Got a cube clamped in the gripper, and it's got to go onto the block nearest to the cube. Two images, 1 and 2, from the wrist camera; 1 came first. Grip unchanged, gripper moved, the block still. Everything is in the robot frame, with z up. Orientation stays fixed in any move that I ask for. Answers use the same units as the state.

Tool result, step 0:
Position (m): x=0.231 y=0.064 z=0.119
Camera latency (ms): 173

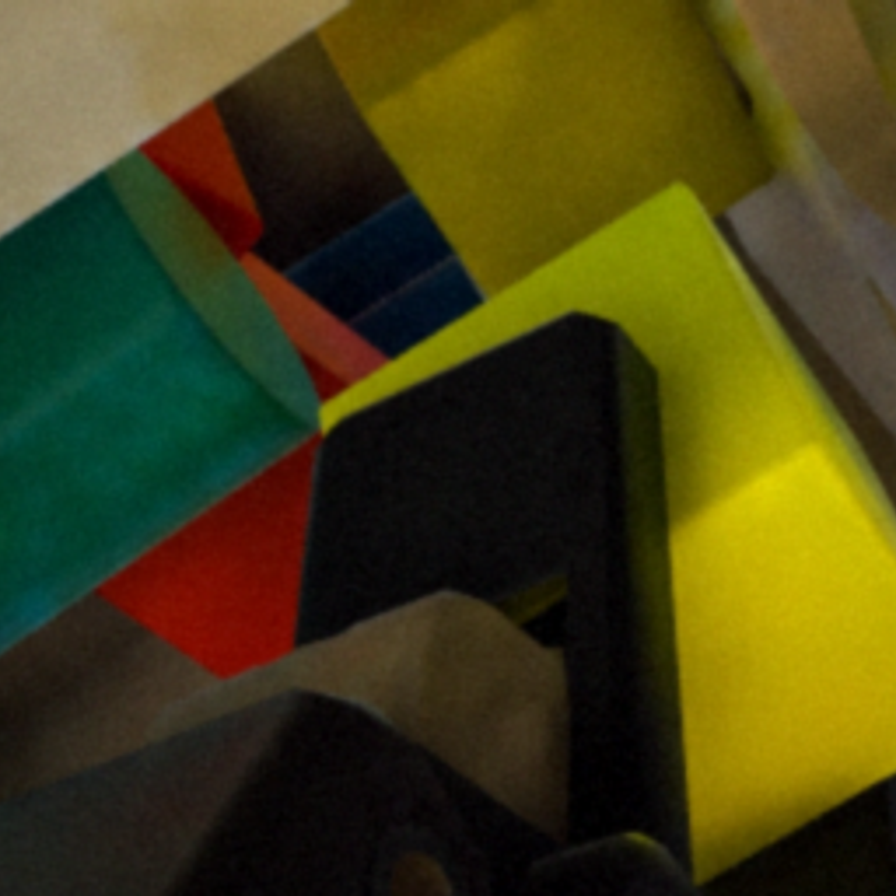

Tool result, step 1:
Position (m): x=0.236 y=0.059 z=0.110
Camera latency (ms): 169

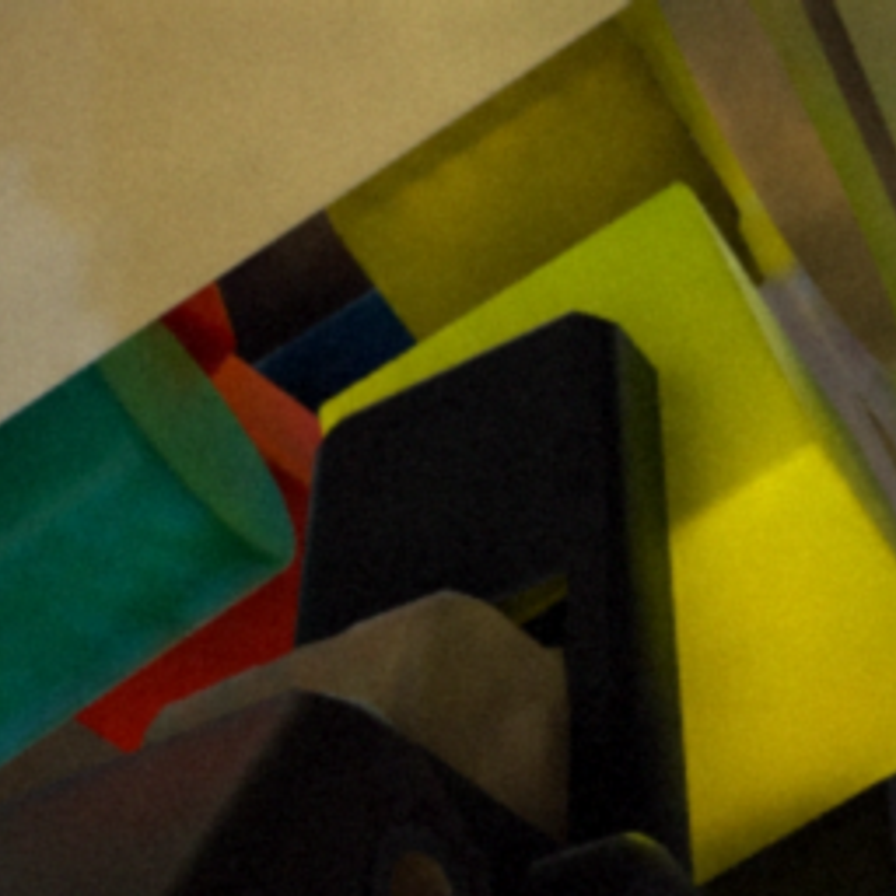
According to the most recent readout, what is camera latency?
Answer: 169 ms

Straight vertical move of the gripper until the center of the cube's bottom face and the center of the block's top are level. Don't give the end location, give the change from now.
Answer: x=0.000 y=0.000 z=-0.029
